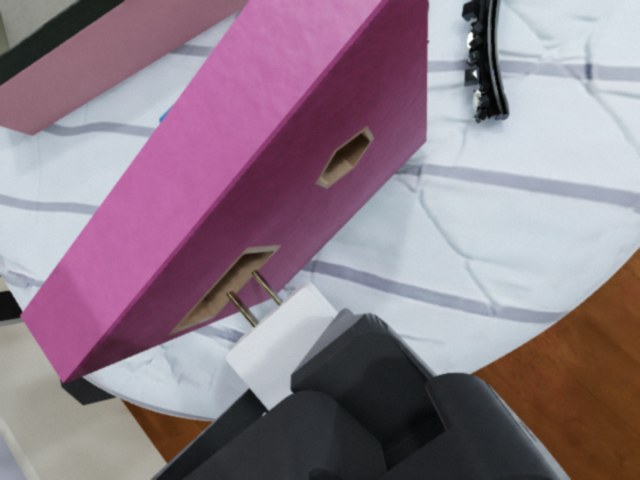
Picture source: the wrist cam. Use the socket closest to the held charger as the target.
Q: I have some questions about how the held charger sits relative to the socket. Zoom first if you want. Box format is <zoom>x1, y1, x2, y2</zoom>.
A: <zoom>110, 210, 310, 410</zoom>
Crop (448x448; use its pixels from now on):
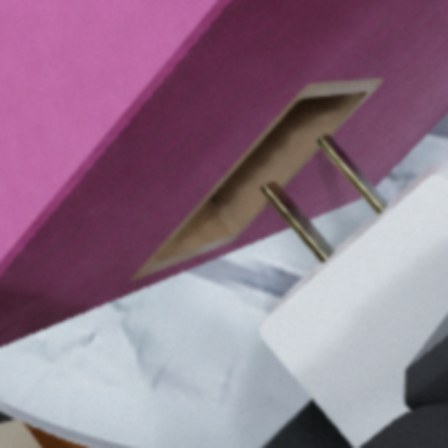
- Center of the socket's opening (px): (264,174)
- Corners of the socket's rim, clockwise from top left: (299,98), (369,91), (237,232), (148,266)
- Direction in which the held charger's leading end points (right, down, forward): [-0.66, -0.75, 0.03]
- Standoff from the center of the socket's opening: 1 mm
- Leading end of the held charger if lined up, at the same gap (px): (270,180)
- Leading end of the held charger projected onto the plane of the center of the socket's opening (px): (288,154)
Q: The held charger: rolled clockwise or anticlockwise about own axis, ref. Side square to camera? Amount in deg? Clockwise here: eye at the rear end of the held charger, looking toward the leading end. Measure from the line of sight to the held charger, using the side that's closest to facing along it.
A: Anticlockwise, 13.8°
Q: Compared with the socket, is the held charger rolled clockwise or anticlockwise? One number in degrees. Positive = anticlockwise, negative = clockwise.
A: -14.5
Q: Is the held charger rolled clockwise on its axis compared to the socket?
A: Yes
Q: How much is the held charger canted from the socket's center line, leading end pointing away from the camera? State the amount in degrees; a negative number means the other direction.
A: -10.2
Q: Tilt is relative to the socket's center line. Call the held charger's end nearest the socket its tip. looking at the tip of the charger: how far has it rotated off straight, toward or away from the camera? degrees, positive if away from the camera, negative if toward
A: -10.2°
